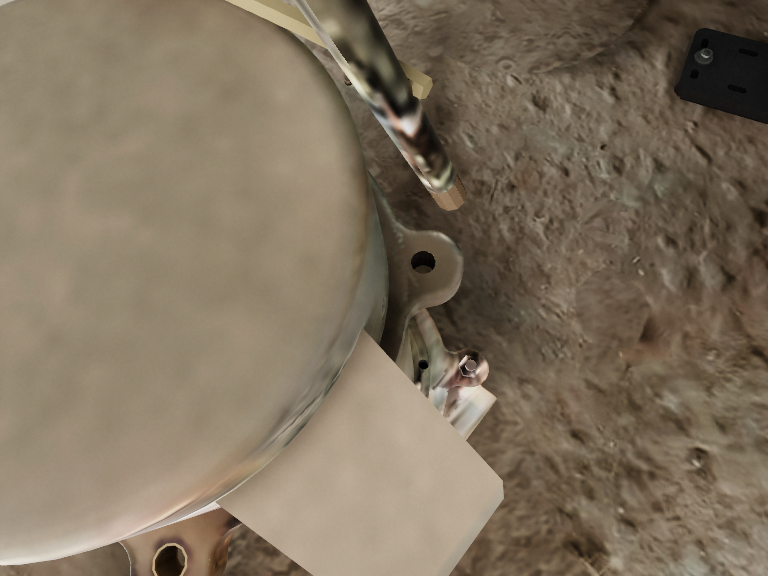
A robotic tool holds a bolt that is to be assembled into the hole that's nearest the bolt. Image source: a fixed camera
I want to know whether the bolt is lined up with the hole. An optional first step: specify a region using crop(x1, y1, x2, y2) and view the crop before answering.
crop(300, 60, 600, 360)
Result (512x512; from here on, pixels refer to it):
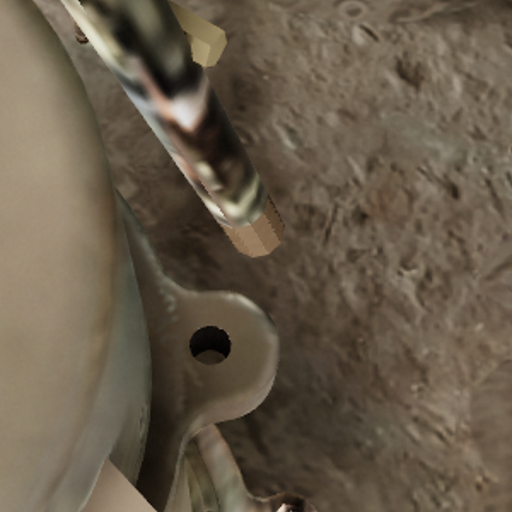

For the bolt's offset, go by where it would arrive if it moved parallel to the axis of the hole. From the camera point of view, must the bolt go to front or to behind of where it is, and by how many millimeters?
To behind, 1.0 mm

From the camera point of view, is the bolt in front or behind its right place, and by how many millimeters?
In front, 1.0 mm

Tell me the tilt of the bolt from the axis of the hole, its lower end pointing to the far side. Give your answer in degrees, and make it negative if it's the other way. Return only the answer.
6

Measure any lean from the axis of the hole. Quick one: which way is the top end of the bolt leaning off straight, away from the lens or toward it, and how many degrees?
Toward the lens, 6°

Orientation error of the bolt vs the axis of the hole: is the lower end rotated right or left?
right

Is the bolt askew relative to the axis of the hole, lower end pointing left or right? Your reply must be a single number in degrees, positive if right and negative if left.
17
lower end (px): (259, 234)
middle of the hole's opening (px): (210, 345)
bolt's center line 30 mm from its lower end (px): (149, 55)
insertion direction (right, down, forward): [0.07, 0.30, 0.95]
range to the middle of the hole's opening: 11.4 cm
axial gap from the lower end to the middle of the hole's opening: 34.9 mm
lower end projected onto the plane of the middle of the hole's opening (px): (243, 353)
